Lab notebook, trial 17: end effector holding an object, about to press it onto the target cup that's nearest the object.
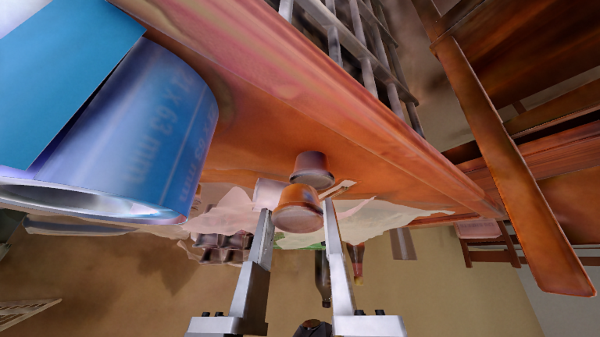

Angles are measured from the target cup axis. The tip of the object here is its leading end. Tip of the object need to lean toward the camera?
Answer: Yes

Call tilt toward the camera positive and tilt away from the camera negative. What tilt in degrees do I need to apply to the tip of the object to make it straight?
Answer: +17°

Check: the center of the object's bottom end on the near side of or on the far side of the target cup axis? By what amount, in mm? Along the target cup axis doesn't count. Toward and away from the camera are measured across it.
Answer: Unclear from this view: somewhere between 10 mm to the near side and 1 mm to the far side. I'd look again from closer, or from another side.

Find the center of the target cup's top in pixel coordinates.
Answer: (311, 183)

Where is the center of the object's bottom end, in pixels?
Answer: (299, 193)

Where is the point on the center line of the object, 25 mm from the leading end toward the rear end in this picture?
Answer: (298, 221)

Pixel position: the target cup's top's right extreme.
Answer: (335, 183)

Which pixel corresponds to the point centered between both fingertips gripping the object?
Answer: (297, 209)

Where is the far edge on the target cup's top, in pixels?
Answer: (311, 191)

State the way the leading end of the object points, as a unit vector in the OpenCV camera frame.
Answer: [0.03, -0.72, 0.69]

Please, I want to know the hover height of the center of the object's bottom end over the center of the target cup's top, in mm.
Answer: 12 mm

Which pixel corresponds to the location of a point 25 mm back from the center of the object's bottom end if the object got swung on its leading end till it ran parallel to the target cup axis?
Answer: (298, 224)

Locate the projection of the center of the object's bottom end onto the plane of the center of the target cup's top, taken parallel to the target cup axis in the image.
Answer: (300, 180)
